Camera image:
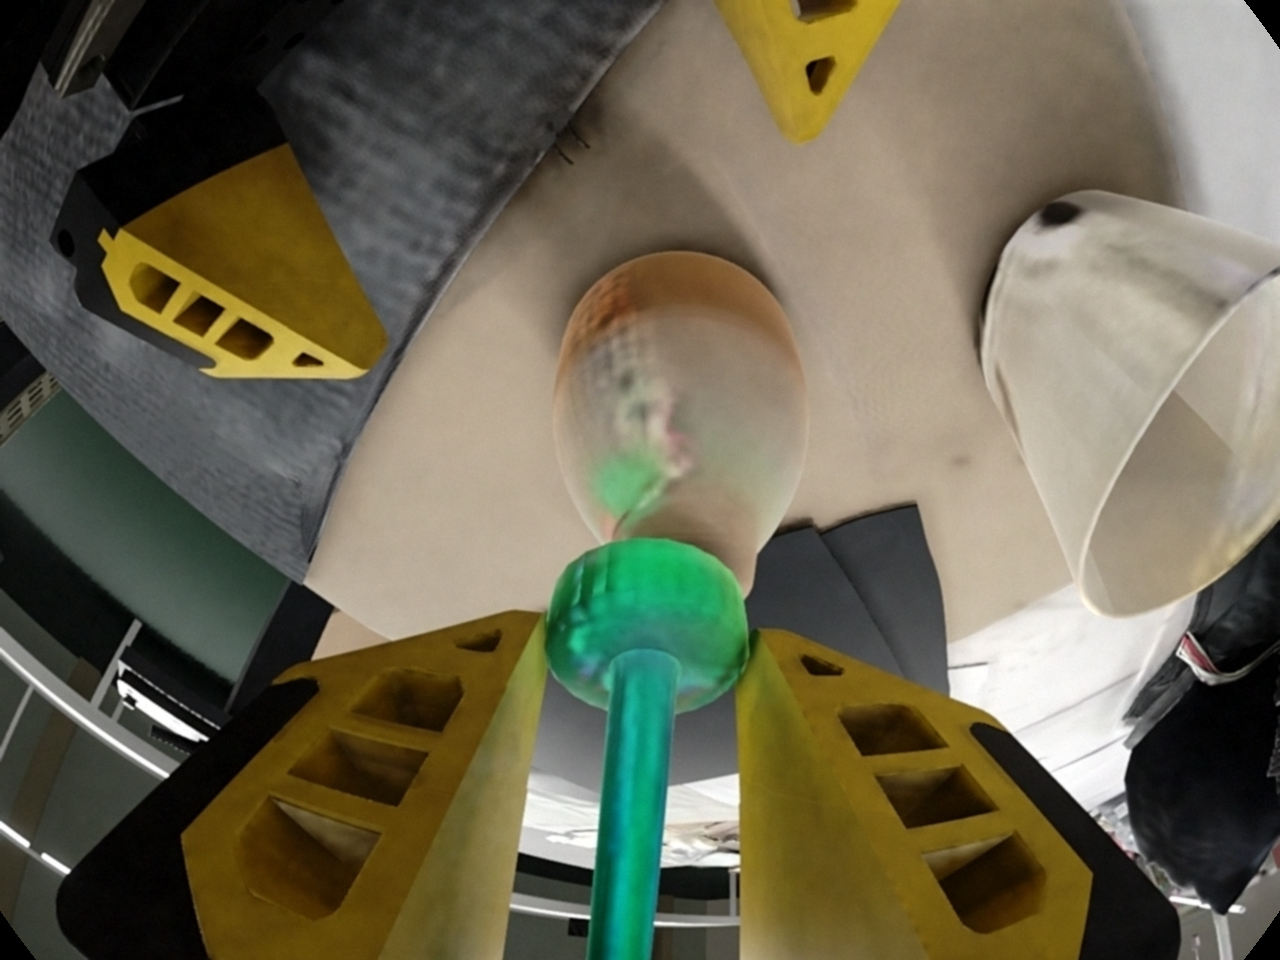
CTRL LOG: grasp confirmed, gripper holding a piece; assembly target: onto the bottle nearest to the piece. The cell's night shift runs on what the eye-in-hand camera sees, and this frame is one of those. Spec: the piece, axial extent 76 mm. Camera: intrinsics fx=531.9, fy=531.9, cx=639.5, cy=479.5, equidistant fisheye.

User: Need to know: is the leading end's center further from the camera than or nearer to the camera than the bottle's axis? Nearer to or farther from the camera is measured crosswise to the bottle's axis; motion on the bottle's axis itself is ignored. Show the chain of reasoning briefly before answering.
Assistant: Leading end at (647, 608), bottle at (685, 584)
Gap along the axis ≈ 6.9 mm
Pushed straight on, it lands at (649, 576)
Its miss has a component of 7.5 px nearer to the camera
Scale that way ≈ 3.52 px/mm
Offset = 7.5 / 3.52 = 2.1 mm
So: nearer

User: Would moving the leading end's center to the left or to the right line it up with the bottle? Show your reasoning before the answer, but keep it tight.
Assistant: Leading end at (647, 608), bottle at (685, 584)
Gap along the axis ≈ 6.9 mm
Pushed straight on, it lands at (649, 576)
Its miss has a component of 36.9 px to the left
Scale that way ≈ 5.68 px/mm
Offset = 36.9 / 5.68 = 6.5 mm
So: right

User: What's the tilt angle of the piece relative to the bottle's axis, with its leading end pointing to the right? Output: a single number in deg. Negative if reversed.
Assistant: -1

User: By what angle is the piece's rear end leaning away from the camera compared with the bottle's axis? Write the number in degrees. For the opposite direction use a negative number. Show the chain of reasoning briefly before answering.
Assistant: If it were straight, the piece would be seen about 55° from end-on
It's seen about 47° from end-on
Its rear end leans 55 - 47 = 8° nearer to the camera, so its leading end points further from the camera
So: -8
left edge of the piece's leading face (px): (552, 606)
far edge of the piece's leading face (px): (648, 665)
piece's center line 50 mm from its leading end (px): (634, 920)
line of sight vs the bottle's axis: 52°
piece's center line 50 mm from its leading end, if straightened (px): (629, 924)
